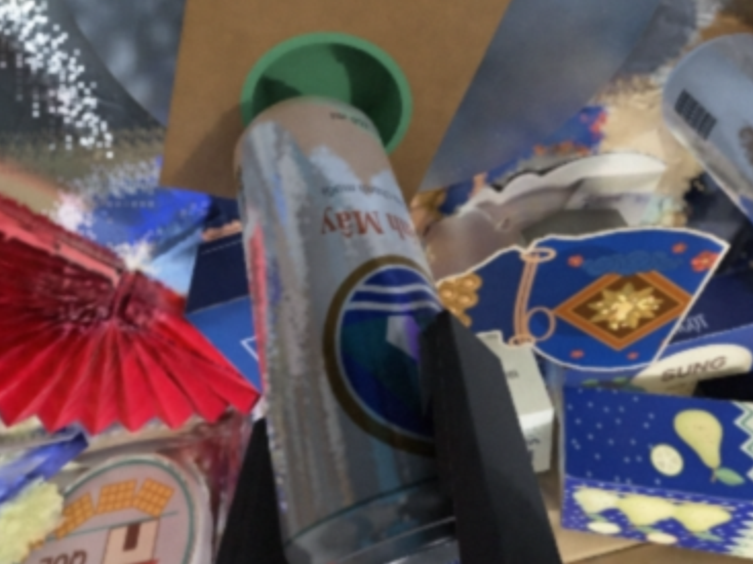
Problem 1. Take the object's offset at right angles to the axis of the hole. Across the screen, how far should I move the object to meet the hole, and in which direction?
9 mm to the right

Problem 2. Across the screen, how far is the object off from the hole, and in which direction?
9 mm to the left

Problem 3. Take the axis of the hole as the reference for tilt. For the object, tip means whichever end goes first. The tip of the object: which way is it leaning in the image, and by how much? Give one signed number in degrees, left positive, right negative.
10°

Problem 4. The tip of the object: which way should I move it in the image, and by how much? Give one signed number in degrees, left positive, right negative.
-10°

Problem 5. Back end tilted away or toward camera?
away

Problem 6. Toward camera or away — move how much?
10 mm toward the camera.

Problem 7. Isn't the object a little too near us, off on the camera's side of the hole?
No

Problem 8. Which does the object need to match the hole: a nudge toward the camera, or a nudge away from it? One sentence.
It needs a nudge toward the camera.
